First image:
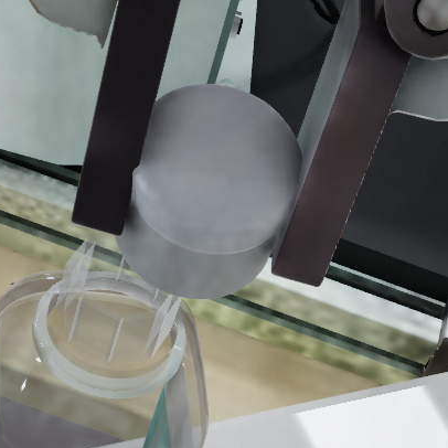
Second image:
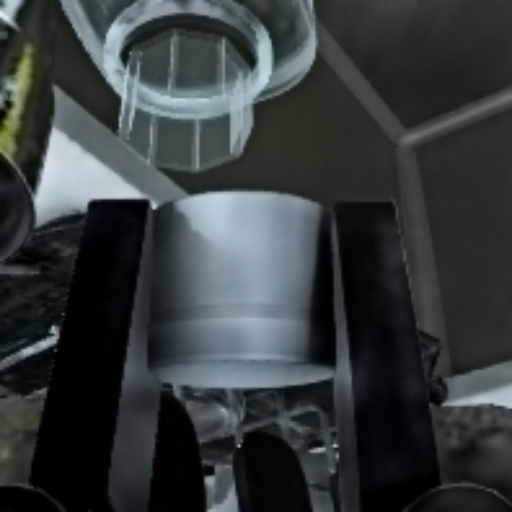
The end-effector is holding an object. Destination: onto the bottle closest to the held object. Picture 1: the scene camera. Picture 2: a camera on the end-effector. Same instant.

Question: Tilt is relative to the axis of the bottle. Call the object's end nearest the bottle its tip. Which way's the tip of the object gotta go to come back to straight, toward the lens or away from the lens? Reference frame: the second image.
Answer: Away
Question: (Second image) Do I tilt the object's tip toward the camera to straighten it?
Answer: No.
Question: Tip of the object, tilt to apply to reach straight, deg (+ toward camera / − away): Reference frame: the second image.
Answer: -15°
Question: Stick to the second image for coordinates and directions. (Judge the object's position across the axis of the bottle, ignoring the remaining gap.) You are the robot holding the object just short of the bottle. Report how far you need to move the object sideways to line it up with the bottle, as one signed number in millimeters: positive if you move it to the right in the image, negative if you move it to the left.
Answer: -7.4 mm
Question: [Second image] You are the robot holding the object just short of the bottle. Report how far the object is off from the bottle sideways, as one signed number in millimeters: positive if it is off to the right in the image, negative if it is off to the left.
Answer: +7.4 mm
